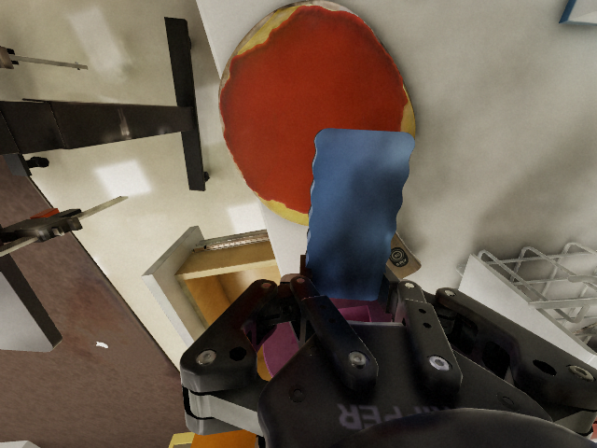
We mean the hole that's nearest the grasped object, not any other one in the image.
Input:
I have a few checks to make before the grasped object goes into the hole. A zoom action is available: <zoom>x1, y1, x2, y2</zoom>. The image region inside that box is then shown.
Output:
<zoom>110, 60, 460, 410</zoom>
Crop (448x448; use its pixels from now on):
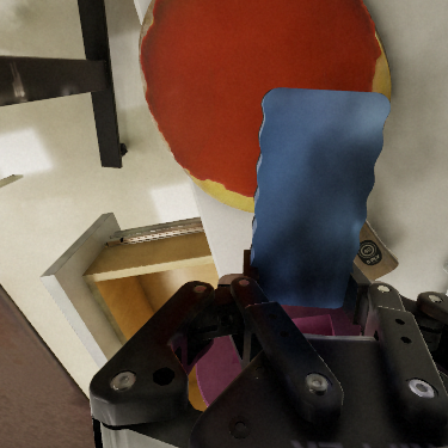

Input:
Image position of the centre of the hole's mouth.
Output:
[282, 338]

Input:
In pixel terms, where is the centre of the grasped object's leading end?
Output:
[293, 294]

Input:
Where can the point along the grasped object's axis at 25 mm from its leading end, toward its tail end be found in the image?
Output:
[299, 255]

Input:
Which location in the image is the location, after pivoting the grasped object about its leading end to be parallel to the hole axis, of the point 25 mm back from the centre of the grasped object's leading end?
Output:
[286, 259]

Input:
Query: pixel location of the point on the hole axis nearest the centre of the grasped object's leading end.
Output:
[277, 318]

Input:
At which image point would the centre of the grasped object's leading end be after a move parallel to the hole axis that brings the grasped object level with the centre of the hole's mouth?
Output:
[297, 313]

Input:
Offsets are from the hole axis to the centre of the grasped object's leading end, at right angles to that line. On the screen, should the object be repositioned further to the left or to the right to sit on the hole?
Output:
It should be repositioned further to the left.

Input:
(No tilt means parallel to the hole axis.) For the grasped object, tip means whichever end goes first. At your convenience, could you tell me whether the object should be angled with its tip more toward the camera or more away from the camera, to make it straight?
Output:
Away

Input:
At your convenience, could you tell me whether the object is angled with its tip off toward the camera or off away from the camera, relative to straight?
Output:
Toward

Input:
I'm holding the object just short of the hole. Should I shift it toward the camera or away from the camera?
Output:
I should shift it toward the camera.

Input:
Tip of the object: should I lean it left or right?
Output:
Right.

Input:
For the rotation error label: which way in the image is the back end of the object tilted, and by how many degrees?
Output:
Right, 17°

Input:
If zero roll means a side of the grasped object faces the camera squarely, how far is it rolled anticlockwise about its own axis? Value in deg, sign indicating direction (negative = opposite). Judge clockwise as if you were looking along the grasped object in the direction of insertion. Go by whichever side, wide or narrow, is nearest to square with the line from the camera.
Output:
12
